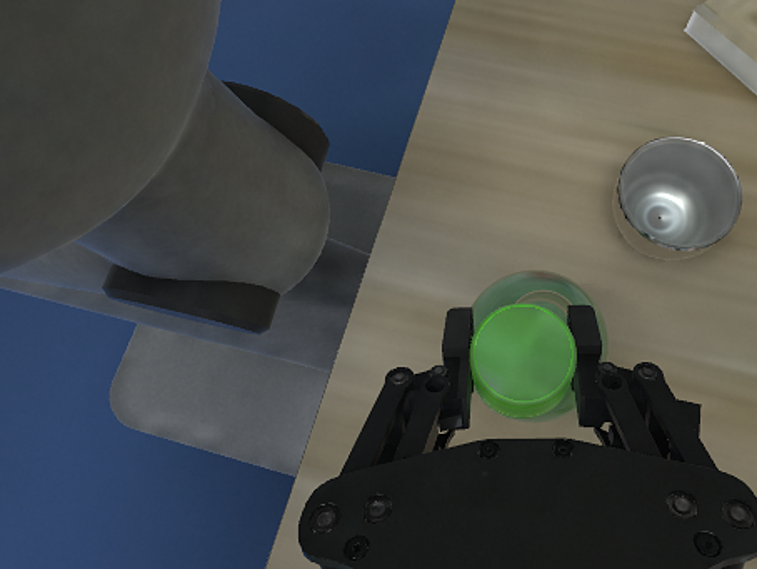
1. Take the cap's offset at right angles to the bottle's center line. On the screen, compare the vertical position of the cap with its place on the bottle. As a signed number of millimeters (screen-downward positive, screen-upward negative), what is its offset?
+15.1 mm
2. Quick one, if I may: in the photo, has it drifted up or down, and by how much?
Down, 15.1 mm
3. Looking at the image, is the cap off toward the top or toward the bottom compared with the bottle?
It's off toward the bottom of the image.
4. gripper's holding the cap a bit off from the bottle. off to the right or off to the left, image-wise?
to the left
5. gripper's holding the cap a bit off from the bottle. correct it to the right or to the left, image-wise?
to the right
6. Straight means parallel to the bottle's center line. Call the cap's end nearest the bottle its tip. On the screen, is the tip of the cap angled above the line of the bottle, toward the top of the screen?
No
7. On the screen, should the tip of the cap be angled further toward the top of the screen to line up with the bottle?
Yes
